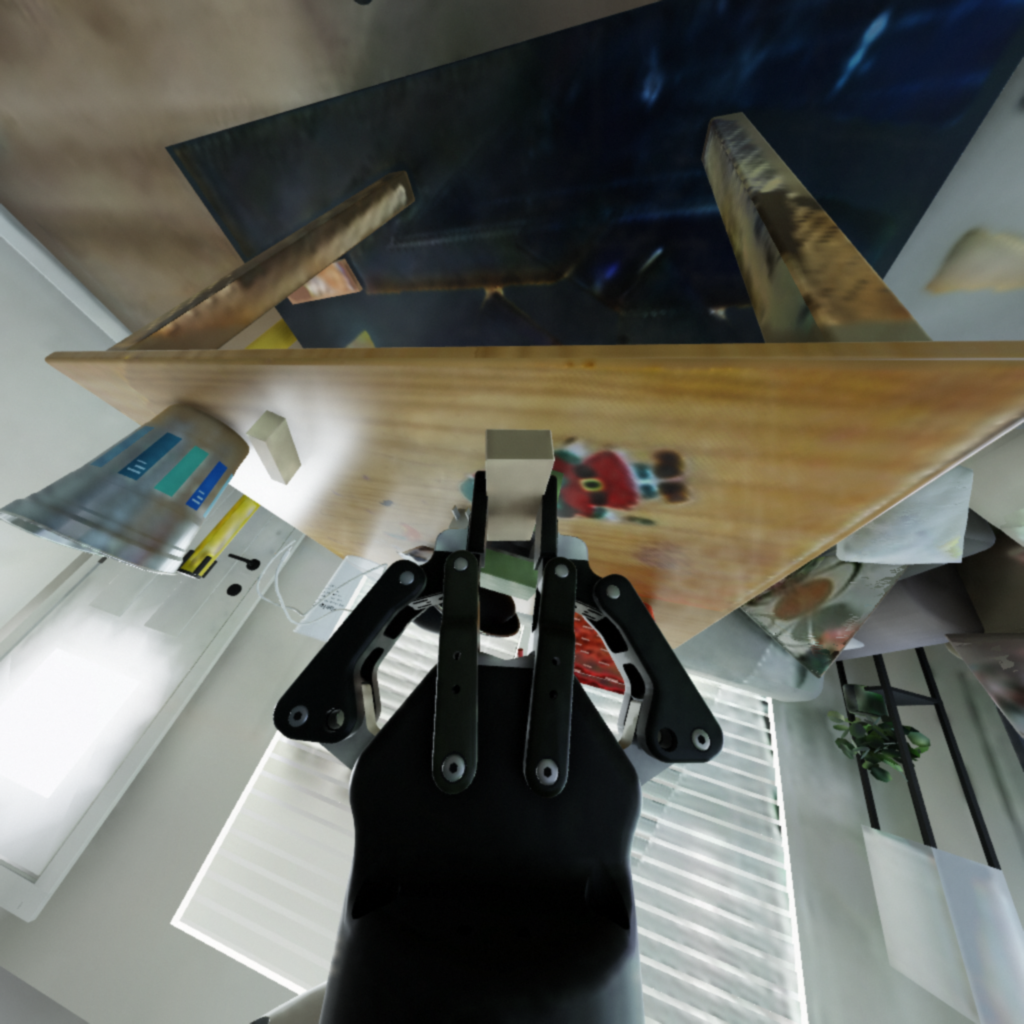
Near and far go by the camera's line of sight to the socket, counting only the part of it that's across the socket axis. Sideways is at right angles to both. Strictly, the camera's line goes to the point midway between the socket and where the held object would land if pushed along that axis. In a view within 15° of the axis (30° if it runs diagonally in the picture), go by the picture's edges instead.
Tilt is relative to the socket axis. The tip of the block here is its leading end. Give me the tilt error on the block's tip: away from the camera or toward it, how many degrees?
Away from the camera, 2°
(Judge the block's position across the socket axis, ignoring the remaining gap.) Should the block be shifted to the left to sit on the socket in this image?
No
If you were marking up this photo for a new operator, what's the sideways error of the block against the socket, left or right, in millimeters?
Left, 6.3 mm
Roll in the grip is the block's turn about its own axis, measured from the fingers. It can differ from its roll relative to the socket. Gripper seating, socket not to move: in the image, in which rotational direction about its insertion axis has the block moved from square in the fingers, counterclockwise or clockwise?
Counterclockwise
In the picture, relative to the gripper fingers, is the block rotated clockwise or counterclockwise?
It's rotated counterclockwise.
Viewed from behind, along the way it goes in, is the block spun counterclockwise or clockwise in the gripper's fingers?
counterclockwise
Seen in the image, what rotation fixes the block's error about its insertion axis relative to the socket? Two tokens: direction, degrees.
clockwise 17
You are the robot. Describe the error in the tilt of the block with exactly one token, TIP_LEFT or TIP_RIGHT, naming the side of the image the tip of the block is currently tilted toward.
TIP_RIGHT
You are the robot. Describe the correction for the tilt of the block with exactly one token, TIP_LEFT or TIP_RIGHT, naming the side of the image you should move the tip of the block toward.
TIP_LEFT
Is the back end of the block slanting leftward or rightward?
It slants leftward.
